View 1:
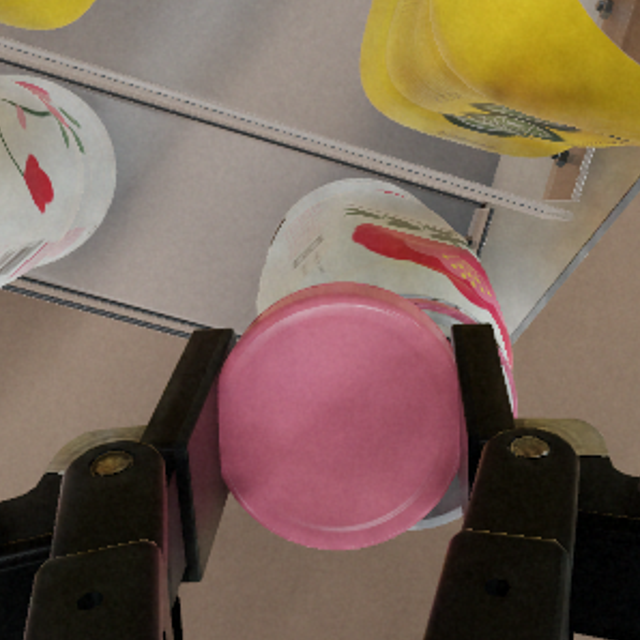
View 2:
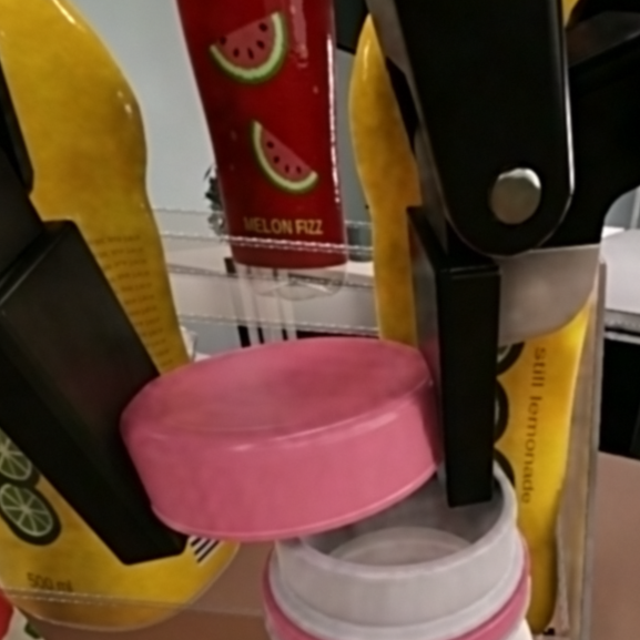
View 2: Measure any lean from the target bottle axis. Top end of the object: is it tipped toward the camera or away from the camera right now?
away

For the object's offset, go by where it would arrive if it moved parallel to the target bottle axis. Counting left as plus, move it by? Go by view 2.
-12.1 mm

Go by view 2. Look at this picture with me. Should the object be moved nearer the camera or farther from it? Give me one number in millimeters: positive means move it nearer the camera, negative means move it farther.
+7.0 mm

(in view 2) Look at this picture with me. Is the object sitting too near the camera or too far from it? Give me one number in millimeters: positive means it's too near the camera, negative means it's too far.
-7.0 mm

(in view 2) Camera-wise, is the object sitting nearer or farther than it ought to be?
farther

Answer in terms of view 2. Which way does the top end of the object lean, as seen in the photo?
Left

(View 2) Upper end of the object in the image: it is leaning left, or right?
left
